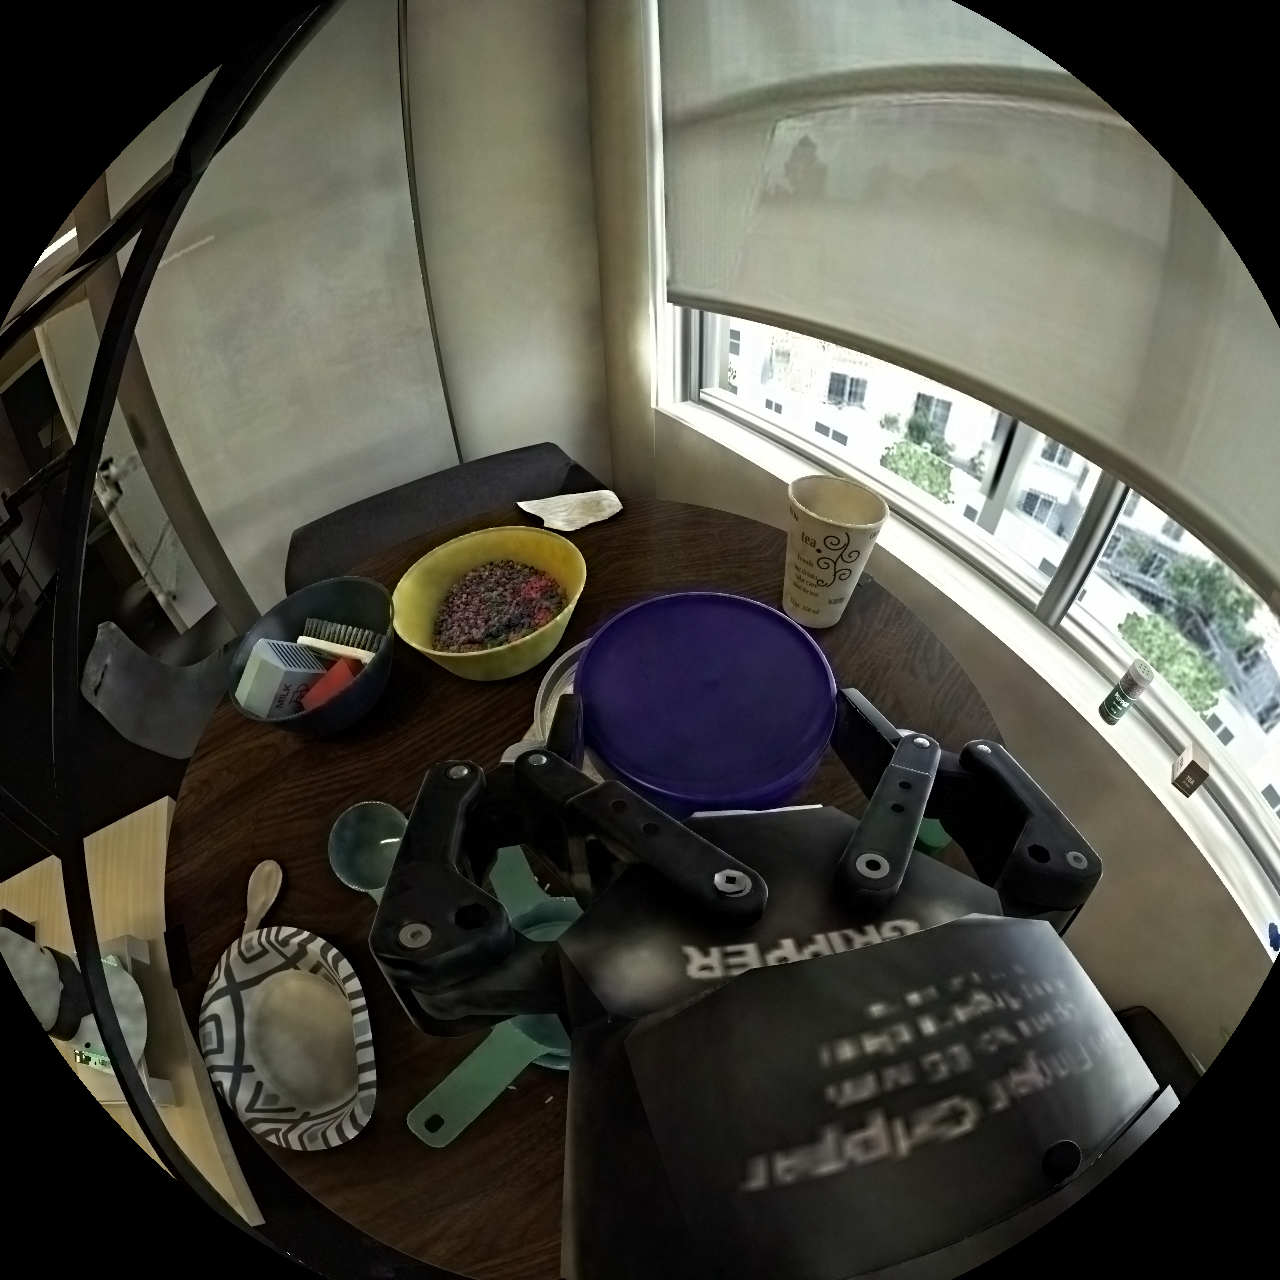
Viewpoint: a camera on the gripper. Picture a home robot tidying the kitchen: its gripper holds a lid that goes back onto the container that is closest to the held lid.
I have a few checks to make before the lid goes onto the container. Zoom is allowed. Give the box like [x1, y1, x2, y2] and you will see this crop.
[370, 360, 1020, 1010]
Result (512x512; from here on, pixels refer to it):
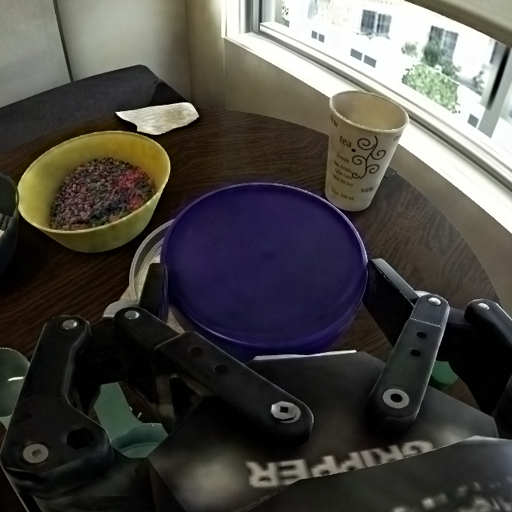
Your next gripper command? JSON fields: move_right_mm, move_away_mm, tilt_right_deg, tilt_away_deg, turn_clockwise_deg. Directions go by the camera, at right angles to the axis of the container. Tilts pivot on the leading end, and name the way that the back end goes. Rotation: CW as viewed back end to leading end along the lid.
{"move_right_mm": -25.7, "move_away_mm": 12.2, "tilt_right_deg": 0, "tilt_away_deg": 1, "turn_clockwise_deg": 0}
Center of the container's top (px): (212, 268)
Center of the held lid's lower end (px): (264, 272)
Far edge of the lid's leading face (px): (263, 202)
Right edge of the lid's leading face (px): (361, 274)
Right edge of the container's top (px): (297, 271)
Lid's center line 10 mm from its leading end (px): (266, 258)
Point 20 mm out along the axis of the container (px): (211, 243)
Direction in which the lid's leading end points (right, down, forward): [0.02, 0.69, 0.72]
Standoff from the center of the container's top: 15.1 mm
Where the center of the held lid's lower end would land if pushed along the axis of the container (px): (261, 290)
